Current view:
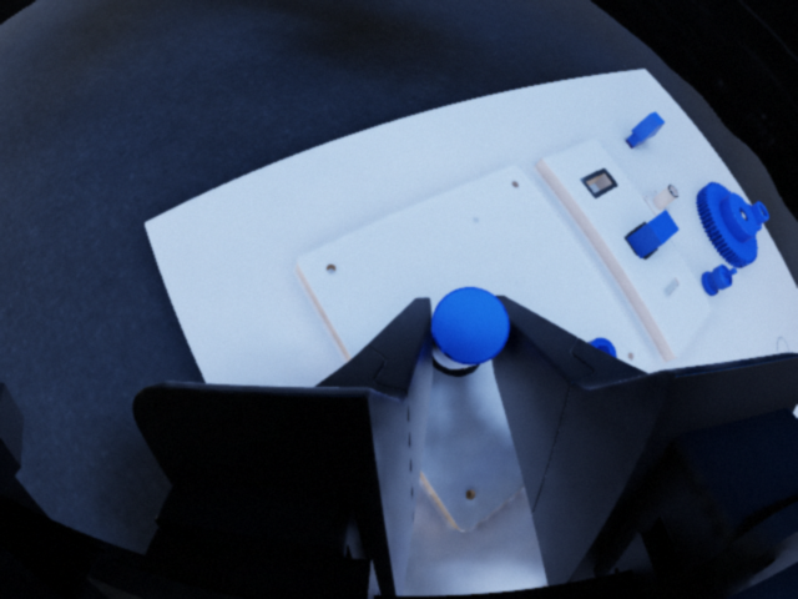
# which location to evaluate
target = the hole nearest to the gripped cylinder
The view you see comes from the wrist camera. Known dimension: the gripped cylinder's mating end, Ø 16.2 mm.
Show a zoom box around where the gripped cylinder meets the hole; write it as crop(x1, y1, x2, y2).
crop(390, 210, 620, 440)
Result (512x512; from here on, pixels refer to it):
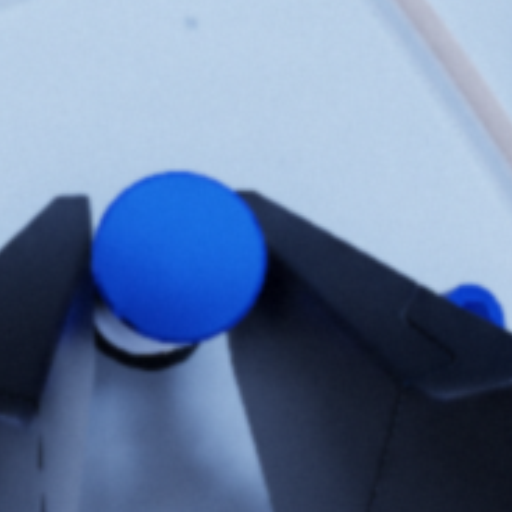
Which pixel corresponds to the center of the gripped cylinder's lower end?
[144, 299]
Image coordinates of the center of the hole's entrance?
[146, 301]
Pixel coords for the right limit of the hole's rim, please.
[197, 303]
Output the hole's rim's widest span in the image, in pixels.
109 px
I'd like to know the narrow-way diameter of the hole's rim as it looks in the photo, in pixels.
101 px
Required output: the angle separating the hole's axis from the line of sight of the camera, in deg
23°
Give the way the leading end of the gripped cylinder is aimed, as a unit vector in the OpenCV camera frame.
[0.08, 0.19, 0.98]
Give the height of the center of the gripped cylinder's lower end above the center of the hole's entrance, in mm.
7.1 mm
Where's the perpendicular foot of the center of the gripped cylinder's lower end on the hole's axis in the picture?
[161, 290]
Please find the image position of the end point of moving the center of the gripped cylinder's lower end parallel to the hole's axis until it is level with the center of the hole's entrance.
[130, 309]
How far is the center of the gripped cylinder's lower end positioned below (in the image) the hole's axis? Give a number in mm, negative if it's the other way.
1.4
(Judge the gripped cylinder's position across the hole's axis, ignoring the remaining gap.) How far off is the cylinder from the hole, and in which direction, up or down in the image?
1.4 mm down
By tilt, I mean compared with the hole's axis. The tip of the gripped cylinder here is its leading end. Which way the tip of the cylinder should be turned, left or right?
It should be turned to the left.
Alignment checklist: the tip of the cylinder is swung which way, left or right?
right
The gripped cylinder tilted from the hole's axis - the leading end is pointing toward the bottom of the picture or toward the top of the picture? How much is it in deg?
Up, 9°
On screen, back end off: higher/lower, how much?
Lower, 9°
